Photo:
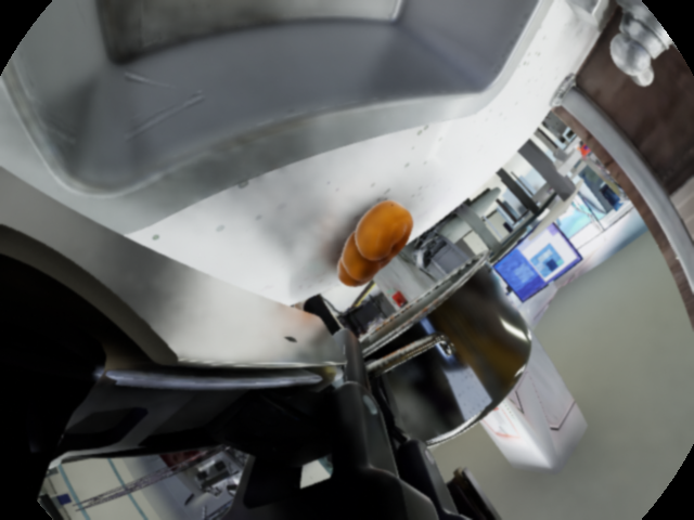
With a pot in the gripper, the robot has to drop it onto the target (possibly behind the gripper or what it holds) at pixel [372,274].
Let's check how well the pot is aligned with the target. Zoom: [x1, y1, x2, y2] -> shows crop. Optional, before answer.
[260, 150, 540, 430]
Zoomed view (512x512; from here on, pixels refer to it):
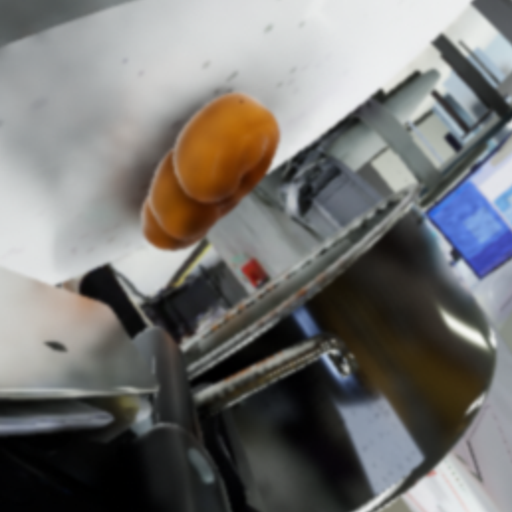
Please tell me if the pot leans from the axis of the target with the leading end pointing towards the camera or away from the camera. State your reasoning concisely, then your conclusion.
If it were straight, the pot would be seen about 90° from end-on
It's seen about 93° from end-on
Its back end leans 93 - 90 = 3° away from the camera, so its leading end points towards the camera
So: towards
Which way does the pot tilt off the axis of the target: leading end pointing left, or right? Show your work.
Leading end at (254, 301)
50 mm back along its center line: (336, 416)
If it were straight, that would be at (342, 416)
The difference has a component of 4.9 px left
At about 2.98 px/mm, that's 4.9 / 2.98 = 1.6 mm
Its back end leans asin(1.6 / 50) = 2° that way, so its leading end points right
So: right
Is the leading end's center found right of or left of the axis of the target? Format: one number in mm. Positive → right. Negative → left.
-1.6
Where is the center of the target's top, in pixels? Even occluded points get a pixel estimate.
(204, 228)
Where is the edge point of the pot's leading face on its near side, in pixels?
(264, 317)
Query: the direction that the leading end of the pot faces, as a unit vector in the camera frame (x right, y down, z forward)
[-0.57, -0.80, 0.22]
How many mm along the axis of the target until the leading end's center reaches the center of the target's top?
28.3 mm
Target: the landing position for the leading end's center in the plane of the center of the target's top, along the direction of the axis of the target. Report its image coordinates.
(204, 235)
